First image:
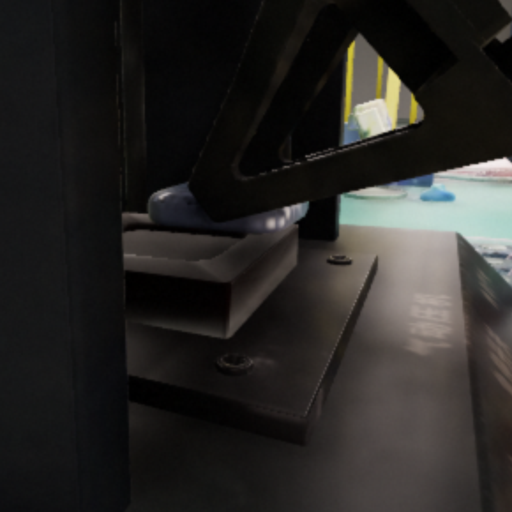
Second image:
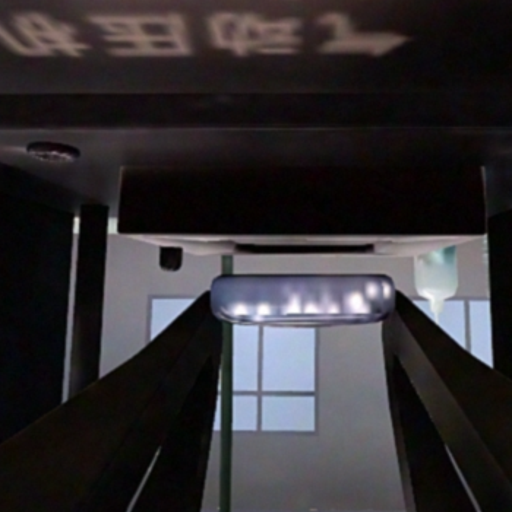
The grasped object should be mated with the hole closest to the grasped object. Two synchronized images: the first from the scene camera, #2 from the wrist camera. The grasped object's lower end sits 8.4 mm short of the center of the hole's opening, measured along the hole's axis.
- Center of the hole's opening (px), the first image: (162, 238)
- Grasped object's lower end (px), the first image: (227, 219)
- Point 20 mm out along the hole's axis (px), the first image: (161, 181)
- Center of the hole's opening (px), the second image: (303, 248)
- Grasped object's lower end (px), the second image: (301, 275)
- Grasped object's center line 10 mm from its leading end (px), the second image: (301, 318)
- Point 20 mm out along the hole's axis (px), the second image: (303, 318)
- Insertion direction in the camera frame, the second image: [0.01, -0.99, 0.13]
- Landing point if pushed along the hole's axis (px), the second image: (301, 240)
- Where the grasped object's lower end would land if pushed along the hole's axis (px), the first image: (227, 244)
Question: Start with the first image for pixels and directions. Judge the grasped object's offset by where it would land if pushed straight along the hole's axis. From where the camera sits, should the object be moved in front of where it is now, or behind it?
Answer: behind
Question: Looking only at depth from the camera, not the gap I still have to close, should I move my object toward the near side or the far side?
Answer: Toward the far side.
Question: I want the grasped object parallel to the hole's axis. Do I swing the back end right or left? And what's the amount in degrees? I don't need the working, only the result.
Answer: Right, 0.3 deg
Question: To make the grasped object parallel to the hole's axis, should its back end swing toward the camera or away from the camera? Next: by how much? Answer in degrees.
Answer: Away, 0.5 deg
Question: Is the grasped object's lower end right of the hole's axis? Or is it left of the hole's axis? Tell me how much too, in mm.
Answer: Right, 21.9 mm
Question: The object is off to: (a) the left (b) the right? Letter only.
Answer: b
